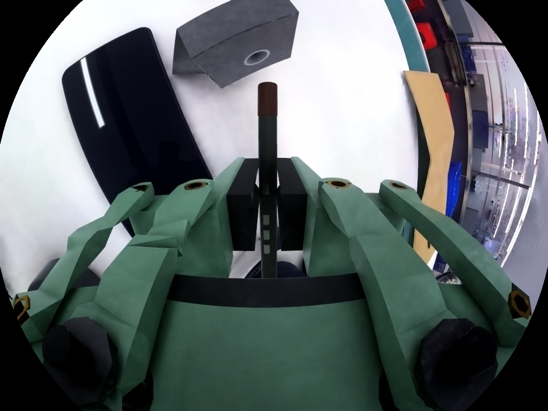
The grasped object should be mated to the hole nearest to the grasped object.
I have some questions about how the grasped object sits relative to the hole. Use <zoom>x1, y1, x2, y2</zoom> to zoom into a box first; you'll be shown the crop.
<zoom>210, 20, 330, 140</zoom>
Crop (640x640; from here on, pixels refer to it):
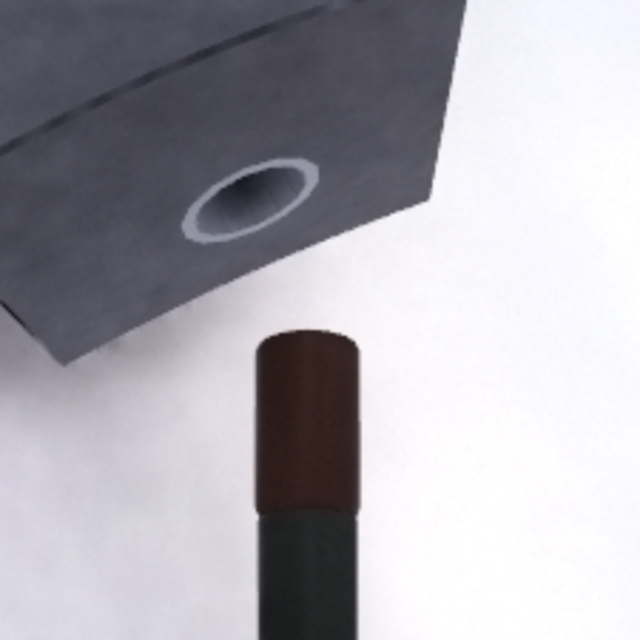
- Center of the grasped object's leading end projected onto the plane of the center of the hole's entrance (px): [232, 208]
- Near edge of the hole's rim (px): [238, 178]
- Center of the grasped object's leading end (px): [307, 342]
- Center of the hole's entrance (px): [251, 201]
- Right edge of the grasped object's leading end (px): [360, 339]
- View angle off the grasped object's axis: 70.2°

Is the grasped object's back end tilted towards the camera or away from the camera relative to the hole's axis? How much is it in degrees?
Towards, 4.6°

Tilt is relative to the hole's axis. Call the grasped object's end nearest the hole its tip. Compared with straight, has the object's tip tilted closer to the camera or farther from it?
Farther from the camera.
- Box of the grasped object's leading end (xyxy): [255, 324, 359, 358]
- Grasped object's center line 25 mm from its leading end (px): [307, 564]
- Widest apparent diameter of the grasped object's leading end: 105 px
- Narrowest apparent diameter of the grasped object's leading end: 33 px

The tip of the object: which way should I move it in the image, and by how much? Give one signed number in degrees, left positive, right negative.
25.3°
